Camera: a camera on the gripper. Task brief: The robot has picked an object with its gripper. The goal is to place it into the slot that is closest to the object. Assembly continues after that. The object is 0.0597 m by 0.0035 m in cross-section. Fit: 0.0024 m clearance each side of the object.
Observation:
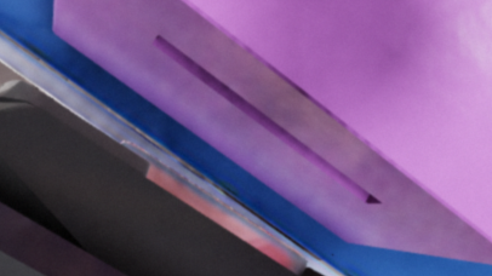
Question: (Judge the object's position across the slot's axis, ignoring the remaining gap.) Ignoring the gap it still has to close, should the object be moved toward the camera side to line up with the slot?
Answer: Yes
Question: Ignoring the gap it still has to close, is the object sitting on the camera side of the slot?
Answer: No
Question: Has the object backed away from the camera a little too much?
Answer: Yes
